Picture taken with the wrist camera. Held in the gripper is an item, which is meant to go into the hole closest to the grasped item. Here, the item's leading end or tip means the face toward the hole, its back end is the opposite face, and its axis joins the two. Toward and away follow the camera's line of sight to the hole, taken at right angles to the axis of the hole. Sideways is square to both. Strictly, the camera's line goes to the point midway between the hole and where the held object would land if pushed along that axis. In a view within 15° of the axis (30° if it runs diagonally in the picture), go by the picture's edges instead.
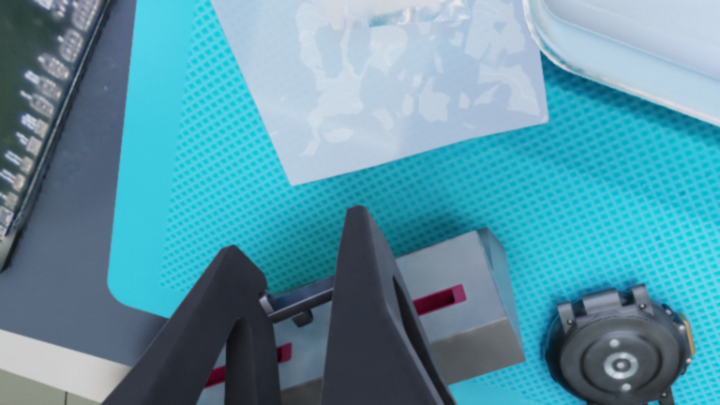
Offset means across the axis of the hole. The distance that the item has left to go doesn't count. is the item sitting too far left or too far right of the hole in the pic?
too far left
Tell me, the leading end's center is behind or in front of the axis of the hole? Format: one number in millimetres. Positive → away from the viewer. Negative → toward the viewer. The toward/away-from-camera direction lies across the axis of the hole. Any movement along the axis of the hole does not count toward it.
-8.7
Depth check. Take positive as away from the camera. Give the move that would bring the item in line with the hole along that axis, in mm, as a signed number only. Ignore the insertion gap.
+8.7
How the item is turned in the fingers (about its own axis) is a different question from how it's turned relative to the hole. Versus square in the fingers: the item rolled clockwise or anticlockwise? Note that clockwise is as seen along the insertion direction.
anticlockwise
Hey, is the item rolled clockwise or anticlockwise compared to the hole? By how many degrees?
anticlockwise, 3°
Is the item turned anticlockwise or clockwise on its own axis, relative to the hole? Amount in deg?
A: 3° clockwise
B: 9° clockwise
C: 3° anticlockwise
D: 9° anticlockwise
C
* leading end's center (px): x=338, y=309
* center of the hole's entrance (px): x=403, y=312
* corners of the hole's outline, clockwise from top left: x=355, y=321, x=451, y=288, x=455, y=302, x=356, y=336
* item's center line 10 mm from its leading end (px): x=318, y=280
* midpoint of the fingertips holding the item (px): x=304, y=242
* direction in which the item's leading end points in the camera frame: [0.41, 0.71, 0.57]
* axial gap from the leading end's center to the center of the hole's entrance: 21.8 mm
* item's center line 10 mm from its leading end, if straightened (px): x=319, y=280
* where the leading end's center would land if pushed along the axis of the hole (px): x=375, y=362
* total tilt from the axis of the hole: 1°
